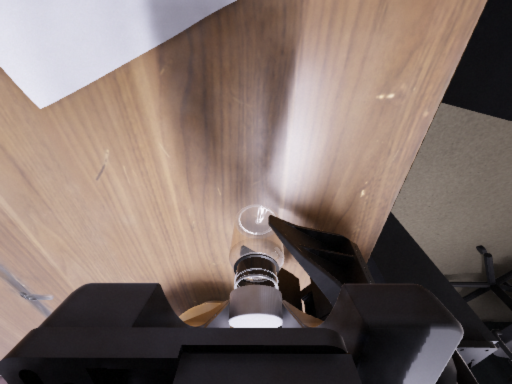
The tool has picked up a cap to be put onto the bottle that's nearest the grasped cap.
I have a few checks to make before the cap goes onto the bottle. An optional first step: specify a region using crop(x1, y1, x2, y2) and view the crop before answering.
crop(200, 240, 300, 340)
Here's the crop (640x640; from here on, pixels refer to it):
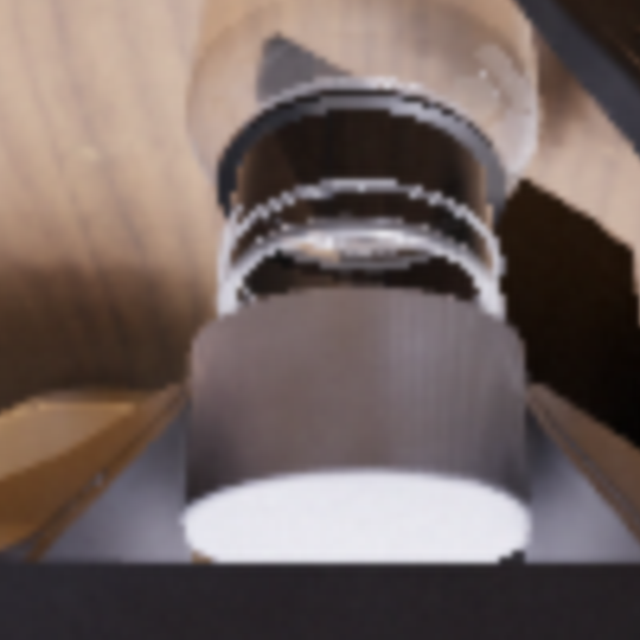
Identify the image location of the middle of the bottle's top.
[359, 318]
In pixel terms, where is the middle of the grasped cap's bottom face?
[364, 352]
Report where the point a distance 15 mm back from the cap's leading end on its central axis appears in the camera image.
[366, 501]
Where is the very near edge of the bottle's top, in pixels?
[360, 229]
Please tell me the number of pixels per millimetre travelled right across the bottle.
8.7
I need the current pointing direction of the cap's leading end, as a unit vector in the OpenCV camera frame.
[-0.01, -0.69, 0.73]
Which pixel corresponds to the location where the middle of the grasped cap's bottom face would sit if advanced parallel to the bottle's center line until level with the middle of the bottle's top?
[365, 320]
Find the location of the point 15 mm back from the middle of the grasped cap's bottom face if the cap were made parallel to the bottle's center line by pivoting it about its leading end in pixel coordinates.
[363, 491]
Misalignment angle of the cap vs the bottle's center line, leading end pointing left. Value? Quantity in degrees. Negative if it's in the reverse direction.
1
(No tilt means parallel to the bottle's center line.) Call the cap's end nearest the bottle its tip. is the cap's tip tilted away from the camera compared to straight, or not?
no
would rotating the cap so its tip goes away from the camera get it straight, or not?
yes
